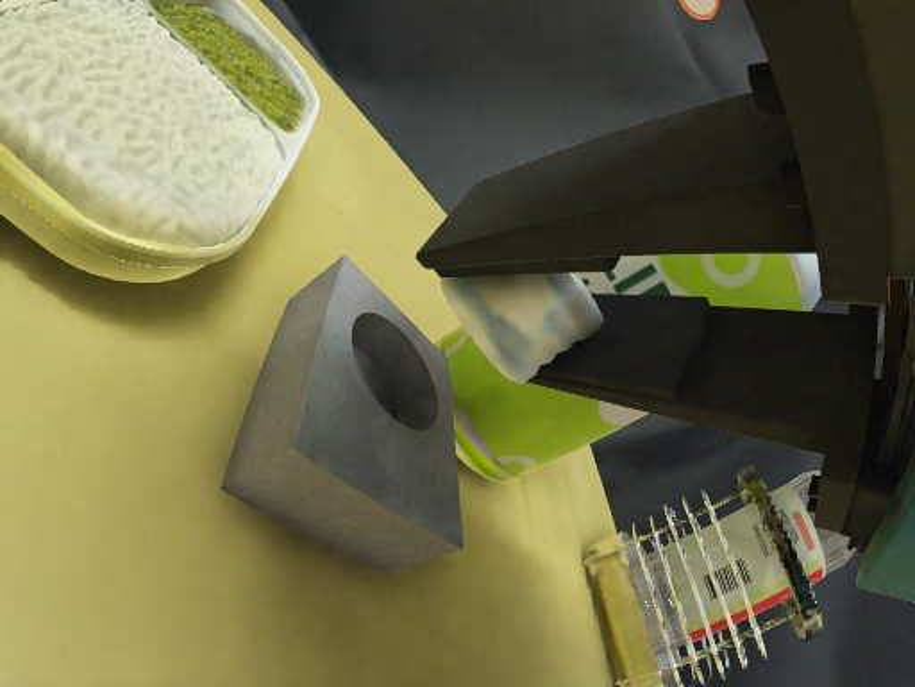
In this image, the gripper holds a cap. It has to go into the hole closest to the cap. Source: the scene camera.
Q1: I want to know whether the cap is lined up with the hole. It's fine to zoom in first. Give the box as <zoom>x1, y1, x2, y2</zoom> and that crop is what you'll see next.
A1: <zoom>300, 180, 610, 490</zoom>
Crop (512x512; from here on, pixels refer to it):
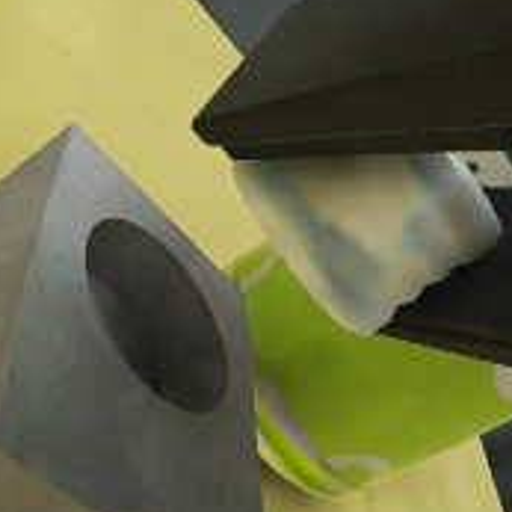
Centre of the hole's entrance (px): (162, 312)
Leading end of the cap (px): (295, 248)
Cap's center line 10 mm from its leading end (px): (358, 201)
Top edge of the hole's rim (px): (106, 218)
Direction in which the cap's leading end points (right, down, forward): [-0.79, 0.58, 0.20]
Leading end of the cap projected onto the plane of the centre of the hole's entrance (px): (158, 330)
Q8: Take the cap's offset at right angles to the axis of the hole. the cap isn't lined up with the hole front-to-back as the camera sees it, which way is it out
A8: forward, toward the camera
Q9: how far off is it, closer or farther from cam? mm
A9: closer, 3.6 mm
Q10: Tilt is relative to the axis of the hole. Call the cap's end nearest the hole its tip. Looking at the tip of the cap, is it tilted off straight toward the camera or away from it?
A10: Toward
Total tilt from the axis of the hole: 9°
